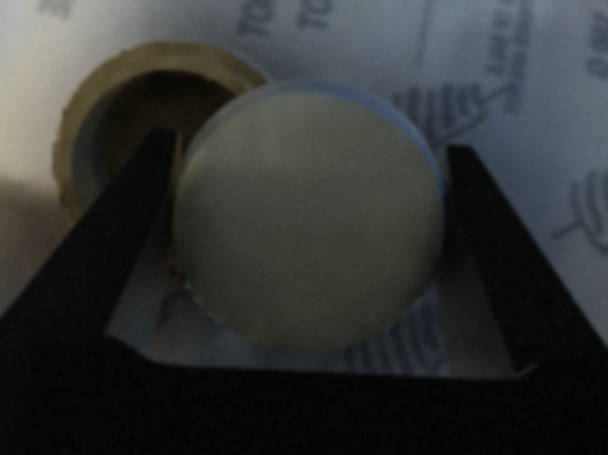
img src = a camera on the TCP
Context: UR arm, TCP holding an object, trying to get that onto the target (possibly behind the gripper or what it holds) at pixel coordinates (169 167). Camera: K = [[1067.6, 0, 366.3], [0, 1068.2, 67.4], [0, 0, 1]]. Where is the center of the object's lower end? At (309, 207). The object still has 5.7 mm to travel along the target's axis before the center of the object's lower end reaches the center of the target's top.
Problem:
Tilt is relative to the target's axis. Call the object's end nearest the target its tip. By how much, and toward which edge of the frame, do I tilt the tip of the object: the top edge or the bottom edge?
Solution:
11.0° toward the bottom edge

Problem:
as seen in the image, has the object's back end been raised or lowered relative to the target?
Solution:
it's been lowered.

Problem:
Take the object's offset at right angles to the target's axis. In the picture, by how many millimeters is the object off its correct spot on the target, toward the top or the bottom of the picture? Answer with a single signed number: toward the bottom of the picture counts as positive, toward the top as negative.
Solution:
+5.3 mm

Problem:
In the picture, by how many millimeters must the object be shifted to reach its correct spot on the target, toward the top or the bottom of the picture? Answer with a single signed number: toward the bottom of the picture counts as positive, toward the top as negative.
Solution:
-5.3 mm

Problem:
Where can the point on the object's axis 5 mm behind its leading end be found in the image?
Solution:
(309, 219)

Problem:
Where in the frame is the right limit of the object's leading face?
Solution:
(442, 205)

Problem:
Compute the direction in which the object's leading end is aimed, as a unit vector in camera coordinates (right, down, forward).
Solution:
[-0.06, -0.23, 0.97]

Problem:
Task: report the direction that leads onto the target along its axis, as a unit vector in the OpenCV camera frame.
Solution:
[-0.04, -0.03, 1.00]

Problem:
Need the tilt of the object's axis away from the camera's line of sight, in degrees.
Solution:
20.4°

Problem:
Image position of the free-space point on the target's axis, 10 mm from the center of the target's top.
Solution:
(159, 176)

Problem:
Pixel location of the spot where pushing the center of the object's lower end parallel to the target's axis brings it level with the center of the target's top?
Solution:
(309, 200)

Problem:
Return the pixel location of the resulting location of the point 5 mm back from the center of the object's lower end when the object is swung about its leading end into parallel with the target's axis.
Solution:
(308, 212)
